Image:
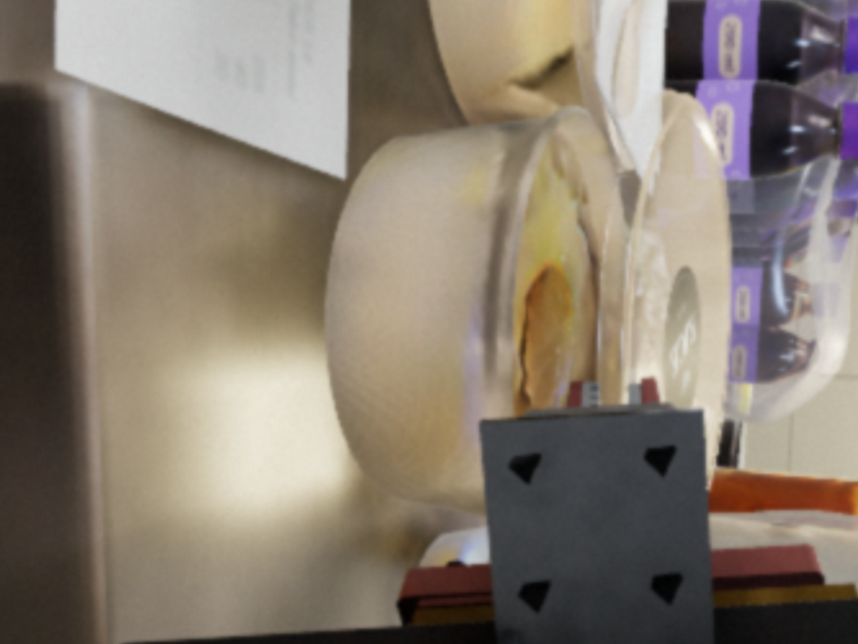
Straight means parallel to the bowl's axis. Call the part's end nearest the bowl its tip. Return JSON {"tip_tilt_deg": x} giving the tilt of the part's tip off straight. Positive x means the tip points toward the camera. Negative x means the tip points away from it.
{"tip_tilt_deg": -5}
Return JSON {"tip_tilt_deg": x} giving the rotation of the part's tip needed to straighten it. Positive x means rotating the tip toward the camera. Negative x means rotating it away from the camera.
{"tip_tilt_deg": 5}
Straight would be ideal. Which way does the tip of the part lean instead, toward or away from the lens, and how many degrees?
Away from the lens, 5°
